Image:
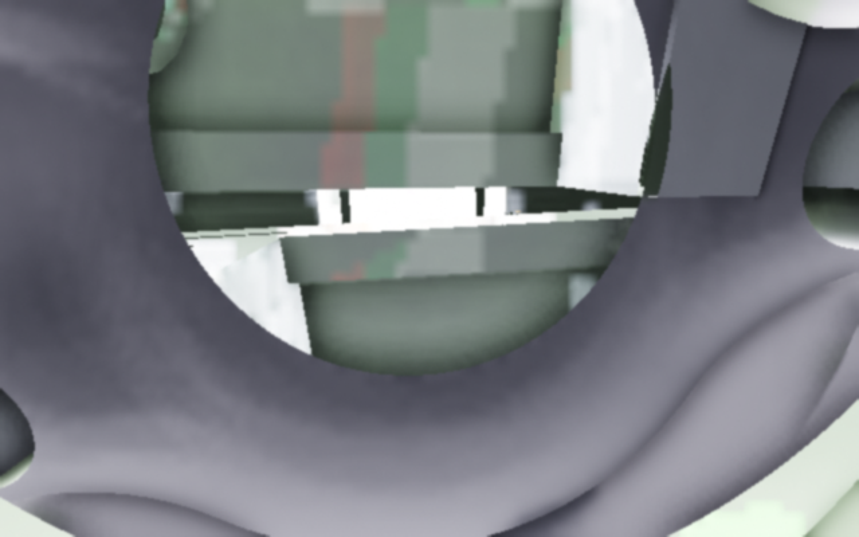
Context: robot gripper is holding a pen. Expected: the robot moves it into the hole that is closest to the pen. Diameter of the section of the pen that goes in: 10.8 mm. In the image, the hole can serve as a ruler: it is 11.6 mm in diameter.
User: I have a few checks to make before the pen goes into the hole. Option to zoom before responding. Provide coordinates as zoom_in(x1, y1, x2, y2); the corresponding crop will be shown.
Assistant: zoom_in(330, 120, 470, 260)
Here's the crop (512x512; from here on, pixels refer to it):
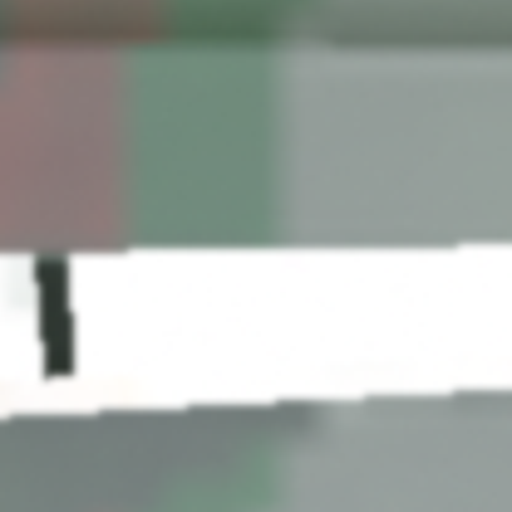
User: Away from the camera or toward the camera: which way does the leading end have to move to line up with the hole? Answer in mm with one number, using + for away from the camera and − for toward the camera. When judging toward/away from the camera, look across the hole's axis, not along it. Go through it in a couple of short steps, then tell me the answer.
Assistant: Leading end at [292, 253], hole at [370, 238]
Gap along the axis ≈ 4.1 mm
Pushed straight in, it lands at [291, 222]
Its miss has a component of 19.6 px toward the camera
Scale that way ≈ 4.55 px/mm
Offset = 19.6 / 4.55 = 4.3 mm
=> 4.3
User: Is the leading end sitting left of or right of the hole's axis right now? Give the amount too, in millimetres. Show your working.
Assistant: Leading end at [292, 253], hole at [370, 238]
Gap along the axis ≈ 4.1 mm
Pushed straight in, it lands at [291, 222]
Its miss has a component of 78.4 px left
Scale that way ≈ 8.49 px/mm
Offset = 78.4 / 8.49 = 9.2 mm
=> left, 9.2 mm
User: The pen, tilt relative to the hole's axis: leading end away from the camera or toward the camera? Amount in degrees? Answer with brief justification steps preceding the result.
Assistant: If it were straight, the pen would be seen about 59° from end-on
It's seen about 51° from end-on
Its tail end leans 59 - 51 = 8° toward the camera, so its leading end points away from the camera
=> away, 8 deg
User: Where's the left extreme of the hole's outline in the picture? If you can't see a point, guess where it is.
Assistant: [321, 241]
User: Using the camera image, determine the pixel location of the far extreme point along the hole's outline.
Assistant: [370, 263]
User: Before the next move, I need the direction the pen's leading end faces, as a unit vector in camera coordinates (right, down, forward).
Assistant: [-0.07, -0.90, 0.42]
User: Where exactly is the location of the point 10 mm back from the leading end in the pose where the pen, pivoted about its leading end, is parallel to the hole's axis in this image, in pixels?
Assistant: [296, 331]
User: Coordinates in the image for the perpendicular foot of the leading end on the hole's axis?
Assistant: [372, 268]
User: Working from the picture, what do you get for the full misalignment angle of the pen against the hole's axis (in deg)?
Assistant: 8 deg
